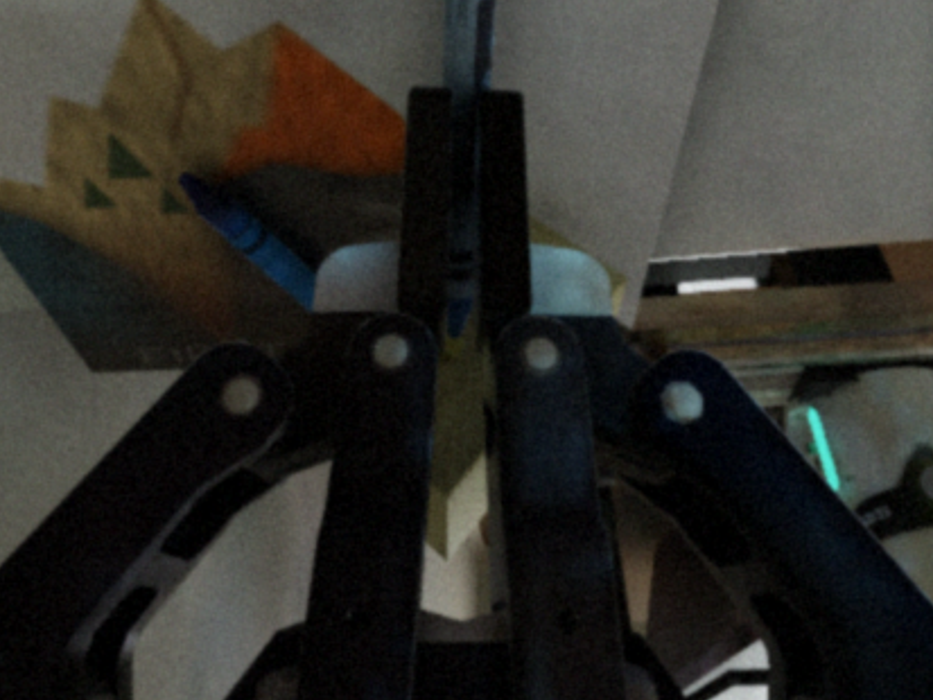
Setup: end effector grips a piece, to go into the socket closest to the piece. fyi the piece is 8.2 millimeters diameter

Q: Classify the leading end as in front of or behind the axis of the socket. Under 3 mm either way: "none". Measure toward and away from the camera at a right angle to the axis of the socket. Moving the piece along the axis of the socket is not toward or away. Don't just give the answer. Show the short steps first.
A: Leading end at (454, 336), socket at (437, 341)
Gap along the axis ≈ 2.9 mm
Pushed straight in, it lands at (454, 343)
Its miss has a component of 2.4 px toward the viewer
Scale that way ≈ 4.43 px/mm
Offset = 2.4 / 4.43 = 0.5 mm
Final answer: none

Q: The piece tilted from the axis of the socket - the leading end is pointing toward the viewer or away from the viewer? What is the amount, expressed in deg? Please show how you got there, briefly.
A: If it were straight, the piece would be seen about 29° from end-on
It's seen about 48° from end-on
Its back end leans 48 - 29 = 19° away from the viewer, so its leading end points toward the viewer
Final answer: 19° toward

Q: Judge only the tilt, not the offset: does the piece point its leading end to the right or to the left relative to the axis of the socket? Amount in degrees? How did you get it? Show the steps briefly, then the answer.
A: Leading end at (454, 336)
50 mm back along its center line: (465, 113)
If it were straight, that would be at (456, 174)
The difference has a component of 10.0 px to the right
At about 6.12 px/mm, that's 10.0 / 6.12 = 1.6 mm
Its back end leans asin(1.6 / 50) = 2° that way, so its leading end points to the left
Final answer: 2° left
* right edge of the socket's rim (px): (462, 340)
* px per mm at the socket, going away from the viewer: 4.4
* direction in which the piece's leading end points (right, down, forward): [-0.04, 0.87, 0.49]
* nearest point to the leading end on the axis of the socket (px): (437, 334)
